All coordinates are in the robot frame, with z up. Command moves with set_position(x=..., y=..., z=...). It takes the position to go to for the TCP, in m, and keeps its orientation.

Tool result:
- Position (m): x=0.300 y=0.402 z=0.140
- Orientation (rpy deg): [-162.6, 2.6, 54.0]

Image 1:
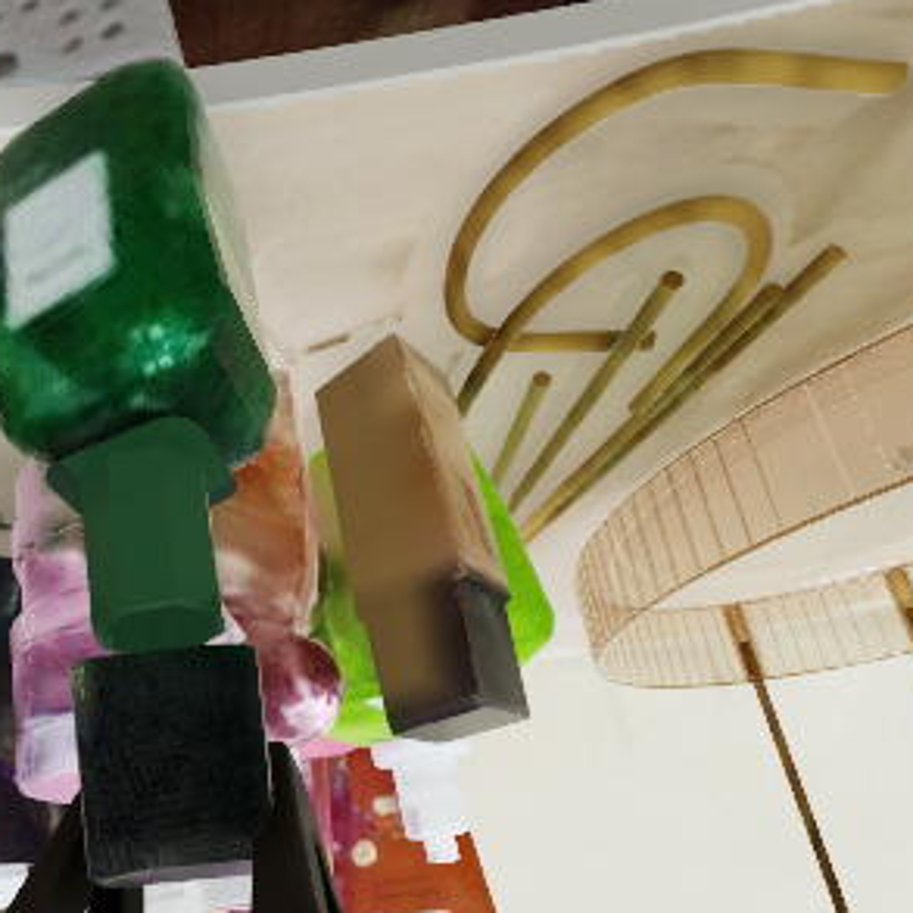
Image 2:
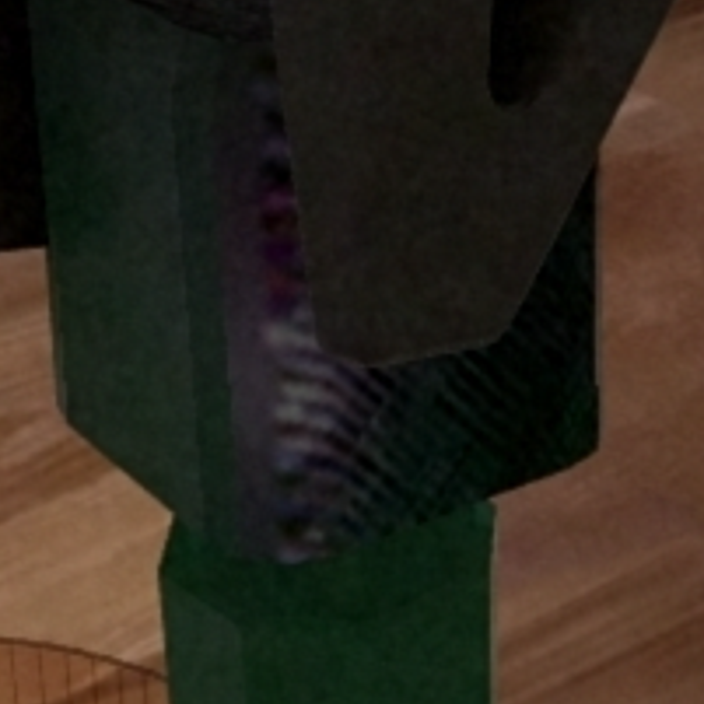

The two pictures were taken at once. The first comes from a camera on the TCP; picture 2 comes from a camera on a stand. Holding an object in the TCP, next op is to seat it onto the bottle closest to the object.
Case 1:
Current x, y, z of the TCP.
x=0.300 y=0.402 z=0.140
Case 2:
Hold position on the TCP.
set_position(x=0.300, y=0.402, z=0.140)
